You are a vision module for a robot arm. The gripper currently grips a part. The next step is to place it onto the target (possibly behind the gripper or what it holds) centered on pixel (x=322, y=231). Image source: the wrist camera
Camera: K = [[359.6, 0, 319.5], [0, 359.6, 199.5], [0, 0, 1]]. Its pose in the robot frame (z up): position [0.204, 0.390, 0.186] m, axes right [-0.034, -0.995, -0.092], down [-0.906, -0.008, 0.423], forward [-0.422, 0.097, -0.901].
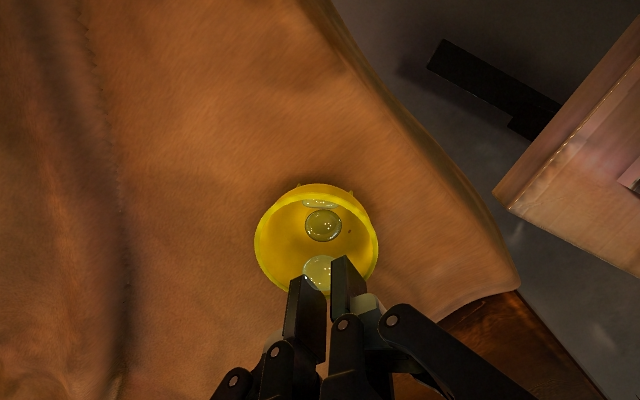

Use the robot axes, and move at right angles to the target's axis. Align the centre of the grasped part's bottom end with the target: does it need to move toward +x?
yes
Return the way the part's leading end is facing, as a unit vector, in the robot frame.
[0.04, 0.01, -1.00]
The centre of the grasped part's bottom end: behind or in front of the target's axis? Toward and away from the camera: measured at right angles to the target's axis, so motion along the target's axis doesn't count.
behind
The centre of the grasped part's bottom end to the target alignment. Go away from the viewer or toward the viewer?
toward
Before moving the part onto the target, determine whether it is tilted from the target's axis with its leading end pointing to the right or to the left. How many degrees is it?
left, 1°
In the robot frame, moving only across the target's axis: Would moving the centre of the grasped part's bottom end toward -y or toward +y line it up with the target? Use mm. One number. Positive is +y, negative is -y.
2.2
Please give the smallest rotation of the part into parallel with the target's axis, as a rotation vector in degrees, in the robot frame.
[-1, 3, 0]
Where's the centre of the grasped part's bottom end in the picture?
(323, 269)
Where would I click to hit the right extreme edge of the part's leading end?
(343, 272)
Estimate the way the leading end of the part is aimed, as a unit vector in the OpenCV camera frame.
[0.08, -0.46, 0.88]
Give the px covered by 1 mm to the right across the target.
1.9
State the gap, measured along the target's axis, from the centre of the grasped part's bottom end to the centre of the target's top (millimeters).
21.3 mm
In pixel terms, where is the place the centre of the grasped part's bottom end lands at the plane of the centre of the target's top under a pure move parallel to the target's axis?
(326, 246)
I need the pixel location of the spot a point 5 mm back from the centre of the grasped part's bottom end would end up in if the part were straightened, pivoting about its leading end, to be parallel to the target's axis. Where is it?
(322, 275)
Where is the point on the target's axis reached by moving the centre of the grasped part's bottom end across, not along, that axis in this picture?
(318, 253)
